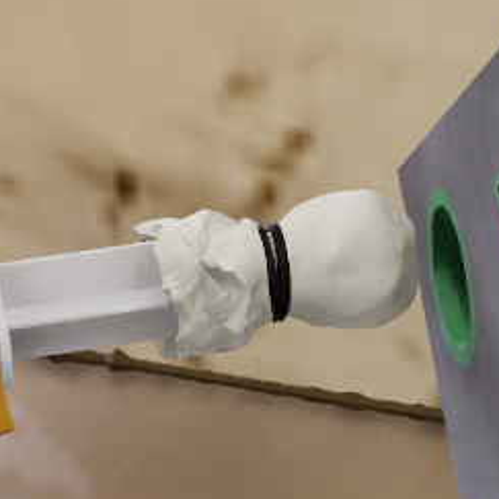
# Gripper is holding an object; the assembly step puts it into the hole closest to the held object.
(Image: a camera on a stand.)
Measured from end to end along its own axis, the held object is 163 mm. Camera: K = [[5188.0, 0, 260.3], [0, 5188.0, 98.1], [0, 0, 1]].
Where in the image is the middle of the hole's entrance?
(450, 278)
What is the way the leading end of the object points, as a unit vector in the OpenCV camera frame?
[0.97, -0.14, 0.18]
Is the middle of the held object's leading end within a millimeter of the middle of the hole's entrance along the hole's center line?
No
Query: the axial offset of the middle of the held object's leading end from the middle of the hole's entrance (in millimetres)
3.7
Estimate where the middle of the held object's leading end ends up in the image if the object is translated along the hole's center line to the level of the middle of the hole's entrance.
(440, 249)
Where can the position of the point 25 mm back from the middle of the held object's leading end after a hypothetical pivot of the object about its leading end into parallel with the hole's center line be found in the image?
(237, 280)
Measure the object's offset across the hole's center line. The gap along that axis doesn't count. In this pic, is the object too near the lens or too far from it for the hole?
Too far
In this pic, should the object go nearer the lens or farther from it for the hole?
Nearer
